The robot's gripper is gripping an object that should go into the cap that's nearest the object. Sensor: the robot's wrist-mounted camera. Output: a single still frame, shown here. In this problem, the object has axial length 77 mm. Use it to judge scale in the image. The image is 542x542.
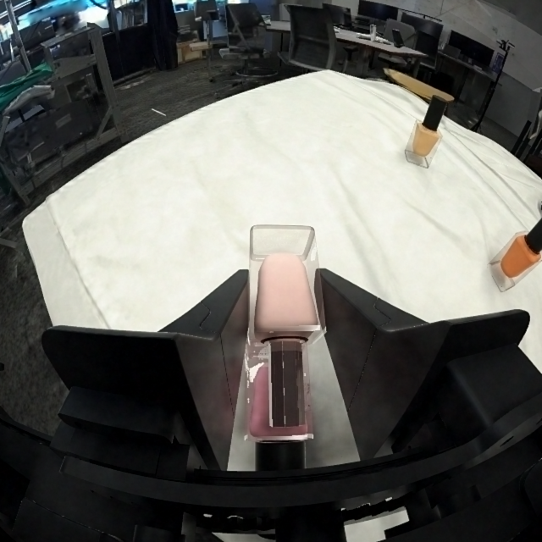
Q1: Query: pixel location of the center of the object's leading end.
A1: x=287, y=425
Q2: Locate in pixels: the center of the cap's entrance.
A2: x=279, y=441
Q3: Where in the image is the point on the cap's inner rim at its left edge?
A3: x=258, y=441
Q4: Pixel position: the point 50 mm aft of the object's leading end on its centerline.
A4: x=283, y=297
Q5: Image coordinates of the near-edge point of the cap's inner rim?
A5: x=279, y=442
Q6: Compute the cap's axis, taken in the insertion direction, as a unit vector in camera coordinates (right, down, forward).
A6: [0.01, 0.83, -0.55]
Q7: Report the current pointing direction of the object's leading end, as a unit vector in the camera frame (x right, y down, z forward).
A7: [0.02, 0.90, -0.44]
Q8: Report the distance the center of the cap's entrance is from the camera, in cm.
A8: 9.6 cm
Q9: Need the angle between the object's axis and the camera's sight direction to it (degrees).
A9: 83°
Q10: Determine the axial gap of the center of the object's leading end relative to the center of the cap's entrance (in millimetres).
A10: 5.6 mm
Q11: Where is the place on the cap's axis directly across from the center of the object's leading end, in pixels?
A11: x=279, y=425
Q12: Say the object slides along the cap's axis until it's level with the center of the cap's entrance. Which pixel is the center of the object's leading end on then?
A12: x=287, y=440
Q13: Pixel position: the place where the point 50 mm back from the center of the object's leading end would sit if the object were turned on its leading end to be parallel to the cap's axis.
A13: x=283, y=303
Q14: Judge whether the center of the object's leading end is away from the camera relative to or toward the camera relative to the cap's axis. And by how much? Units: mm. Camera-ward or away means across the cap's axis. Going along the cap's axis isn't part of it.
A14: Unclear from this view: somewhere between 2.0 mm toward and 24.0 mm away. A closer look or another angle would help.
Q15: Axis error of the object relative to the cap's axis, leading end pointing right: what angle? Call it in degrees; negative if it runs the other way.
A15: 0
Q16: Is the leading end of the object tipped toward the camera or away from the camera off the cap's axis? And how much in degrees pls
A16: Away, 7°
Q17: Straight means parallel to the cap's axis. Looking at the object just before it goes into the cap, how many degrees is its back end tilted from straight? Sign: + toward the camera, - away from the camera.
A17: +7°
